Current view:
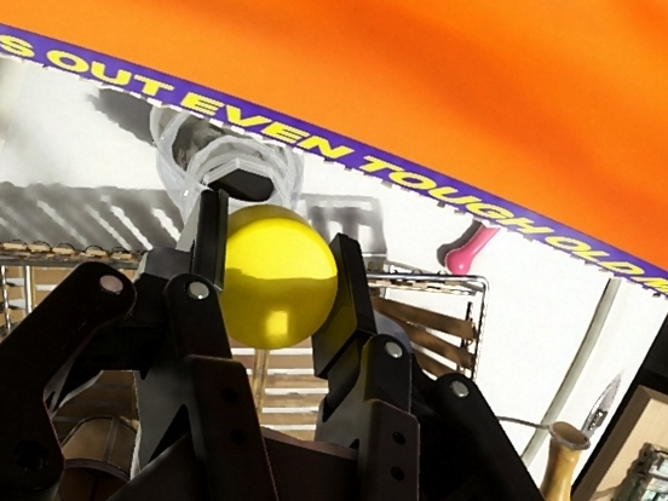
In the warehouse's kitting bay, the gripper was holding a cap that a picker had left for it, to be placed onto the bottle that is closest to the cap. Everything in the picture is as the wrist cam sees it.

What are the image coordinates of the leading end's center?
[262, 268]
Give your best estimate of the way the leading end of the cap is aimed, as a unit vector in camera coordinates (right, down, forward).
[-0.11, -0.30, 0.95]
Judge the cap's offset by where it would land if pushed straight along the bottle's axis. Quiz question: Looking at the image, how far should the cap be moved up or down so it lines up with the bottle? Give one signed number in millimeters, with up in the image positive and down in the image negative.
+8.7 mm
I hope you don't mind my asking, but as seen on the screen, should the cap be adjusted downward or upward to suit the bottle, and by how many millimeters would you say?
Upward, 8.7 mm
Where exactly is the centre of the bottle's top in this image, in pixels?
[242, 211]
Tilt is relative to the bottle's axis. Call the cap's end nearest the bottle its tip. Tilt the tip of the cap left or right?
Right
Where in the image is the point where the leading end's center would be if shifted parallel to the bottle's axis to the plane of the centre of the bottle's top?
[257, 239]
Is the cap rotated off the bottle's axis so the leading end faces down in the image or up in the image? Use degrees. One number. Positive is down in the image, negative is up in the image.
1
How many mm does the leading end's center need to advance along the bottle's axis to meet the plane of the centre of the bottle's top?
Can't tell exactly when looking along the axis: probably 15 to 38 mm. A look from the side would help.
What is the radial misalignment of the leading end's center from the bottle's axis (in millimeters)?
10.0 mm
